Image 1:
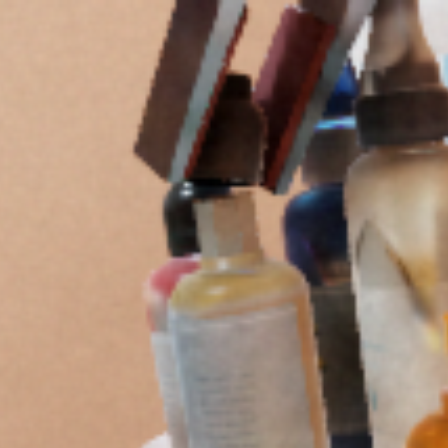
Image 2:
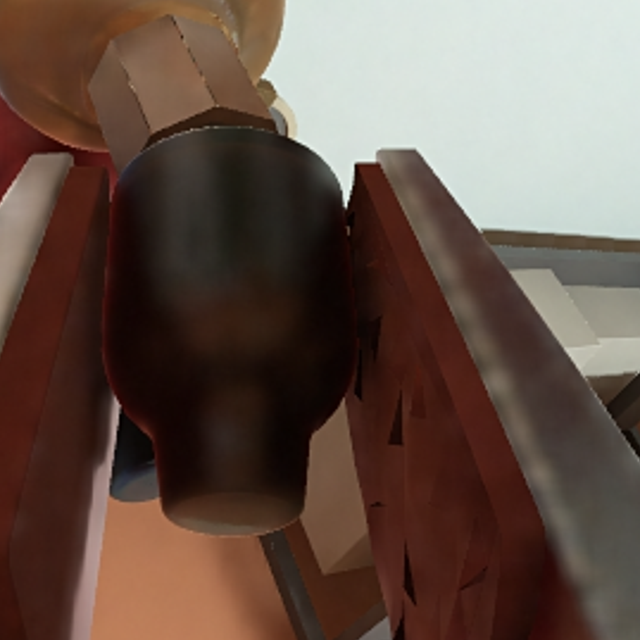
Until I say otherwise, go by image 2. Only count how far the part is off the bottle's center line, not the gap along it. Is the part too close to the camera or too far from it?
Too far
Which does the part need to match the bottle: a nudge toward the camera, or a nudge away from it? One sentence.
It needs a nudge toward the camera.
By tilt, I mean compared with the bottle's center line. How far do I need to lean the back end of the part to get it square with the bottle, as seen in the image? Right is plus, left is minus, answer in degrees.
18°
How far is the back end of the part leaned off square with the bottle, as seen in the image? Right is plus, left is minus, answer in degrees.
-18°
